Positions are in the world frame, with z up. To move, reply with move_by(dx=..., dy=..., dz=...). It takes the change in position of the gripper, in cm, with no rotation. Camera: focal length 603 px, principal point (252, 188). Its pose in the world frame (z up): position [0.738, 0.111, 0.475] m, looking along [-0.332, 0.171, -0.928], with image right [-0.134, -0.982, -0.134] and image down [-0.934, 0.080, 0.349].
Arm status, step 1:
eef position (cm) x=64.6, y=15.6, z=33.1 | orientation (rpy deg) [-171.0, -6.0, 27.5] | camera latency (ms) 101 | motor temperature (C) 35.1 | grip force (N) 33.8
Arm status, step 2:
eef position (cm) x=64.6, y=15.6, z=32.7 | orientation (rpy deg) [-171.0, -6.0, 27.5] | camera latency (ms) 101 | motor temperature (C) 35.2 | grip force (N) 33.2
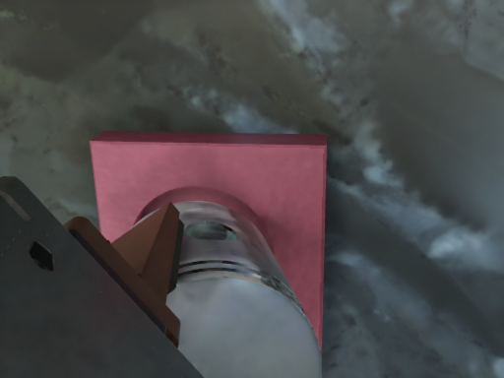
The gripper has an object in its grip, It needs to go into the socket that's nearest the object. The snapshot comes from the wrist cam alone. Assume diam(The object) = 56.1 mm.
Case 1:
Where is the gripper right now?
x=64.6, y=15.6, z=32.7
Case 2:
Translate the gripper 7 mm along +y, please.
move_by(dx=0.0, dy=0.7, dz=0.0)
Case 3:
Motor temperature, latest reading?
35.2 C
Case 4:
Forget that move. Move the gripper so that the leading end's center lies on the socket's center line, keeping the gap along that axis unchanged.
move_by(dx=-0.4, dy=0.4, dz=0.0)
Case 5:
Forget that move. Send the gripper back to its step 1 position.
move_by(dx=0.0, dy=0.0, dz=0.4)
